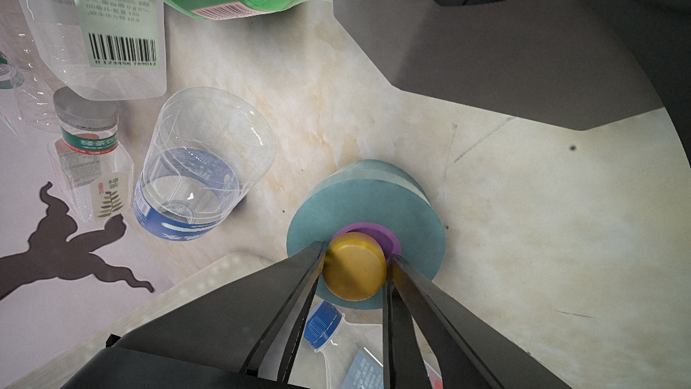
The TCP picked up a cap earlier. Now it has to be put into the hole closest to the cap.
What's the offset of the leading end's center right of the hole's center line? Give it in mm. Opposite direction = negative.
-5.3

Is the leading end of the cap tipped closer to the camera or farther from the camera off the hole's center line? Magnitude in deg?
farther, 15°
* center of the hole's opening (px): (364, 253)
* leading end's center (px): (353, 261)
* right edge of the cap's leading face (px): (384, 261)
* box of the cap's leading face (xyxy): [323, 231, 384, 290]
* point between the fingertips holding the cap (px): (355, 261)
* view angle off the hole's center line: 38°
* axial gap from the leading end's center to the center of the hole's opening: 5.2 mm
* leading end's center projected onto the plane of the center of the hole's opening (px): (353, 254)
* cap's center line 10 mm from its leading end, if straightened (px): (353, 276)
